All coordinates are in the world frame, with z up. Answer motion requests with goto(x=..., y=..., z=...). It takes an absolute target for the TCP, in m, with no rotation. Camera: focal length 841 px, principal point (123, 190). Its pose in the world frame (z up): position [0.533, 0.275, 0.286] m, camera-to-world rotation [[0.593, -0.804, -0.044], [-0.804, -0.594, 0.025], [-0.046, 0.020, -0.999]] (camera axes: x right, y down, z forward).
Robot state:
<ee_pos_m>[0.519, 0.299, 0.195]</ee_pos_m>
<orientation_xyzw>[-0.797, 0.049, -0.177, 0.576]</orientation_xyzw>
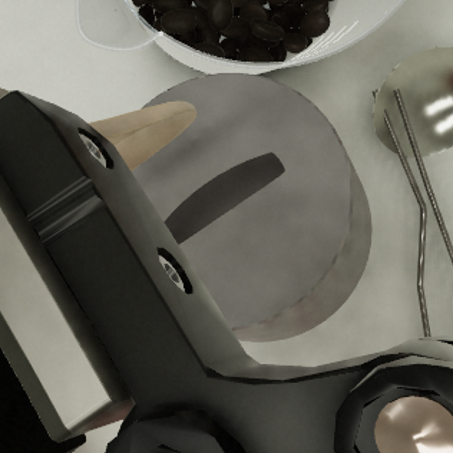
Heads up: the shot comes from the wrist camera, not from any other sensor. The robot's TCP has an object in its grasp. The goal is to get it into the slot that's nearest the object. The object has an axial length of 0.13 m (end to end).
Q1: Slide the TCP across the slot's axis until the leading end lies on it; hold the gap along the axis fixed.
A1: goto(x=0.519, y=0.291, z=0.198)
